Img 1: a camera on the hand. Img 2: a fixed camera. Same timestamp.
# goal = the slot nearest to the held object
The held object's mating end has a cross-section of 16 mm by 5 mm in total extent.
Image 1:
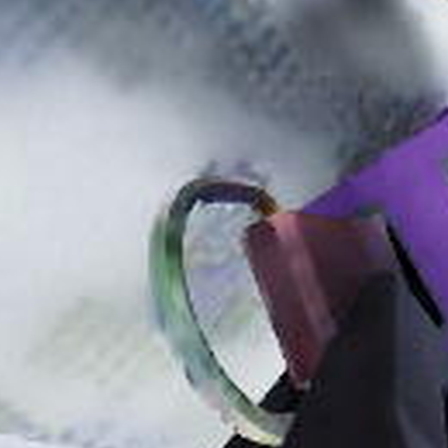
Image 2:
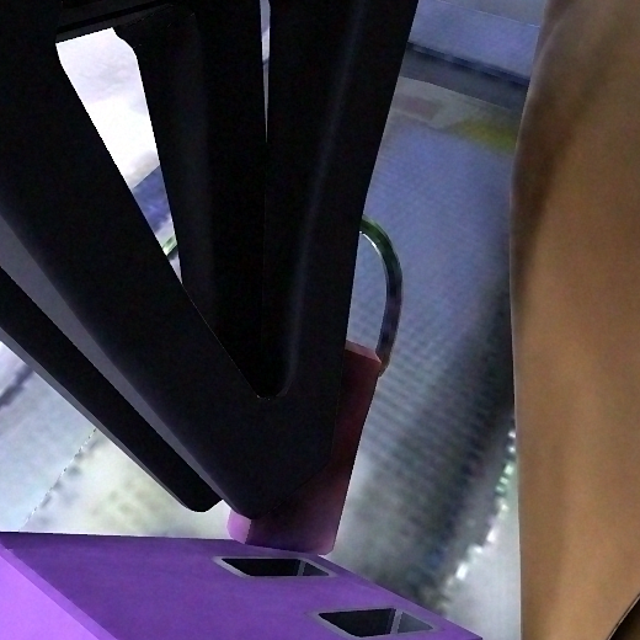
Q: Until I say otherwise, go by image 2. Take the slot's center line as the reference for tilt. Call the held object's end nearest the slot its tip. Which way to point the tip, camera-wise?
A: Away from the camera.
